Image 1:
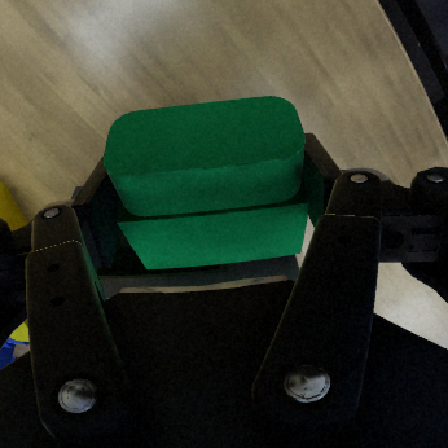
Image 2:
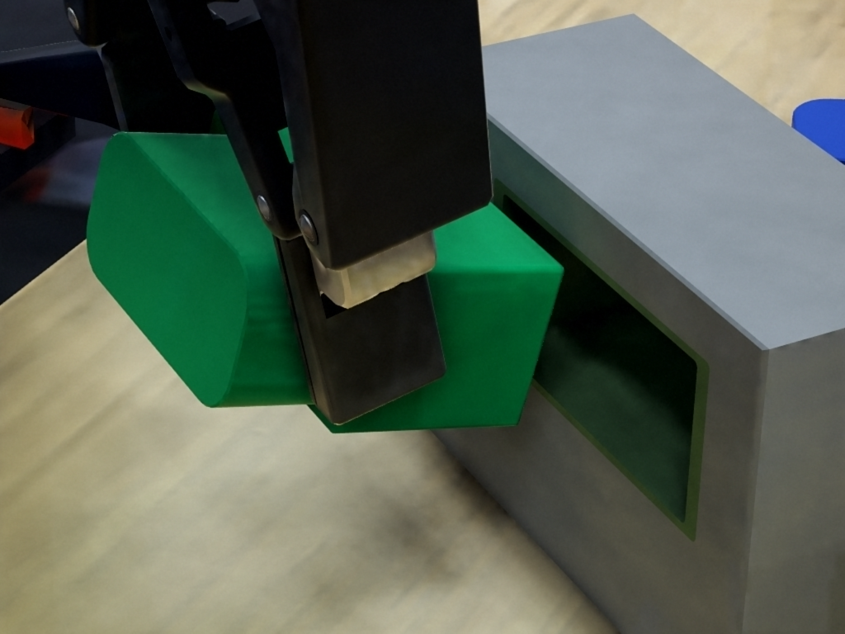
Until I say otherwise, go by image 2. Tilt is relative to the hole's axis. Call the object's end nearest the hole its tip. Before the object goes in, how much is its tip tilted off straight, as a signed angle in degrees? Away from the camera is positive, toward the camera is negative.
+9°
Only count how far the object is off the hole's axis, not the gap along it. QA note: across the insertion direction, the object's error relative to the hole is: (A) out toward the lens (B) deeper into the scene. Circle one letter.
B
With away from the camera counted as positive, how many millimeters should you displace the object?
-26 mm
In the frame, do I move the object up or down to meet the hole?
down
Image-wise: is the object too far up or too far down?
Too far up
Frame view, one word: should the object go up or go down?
down
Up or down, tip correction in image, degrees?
Up 11°
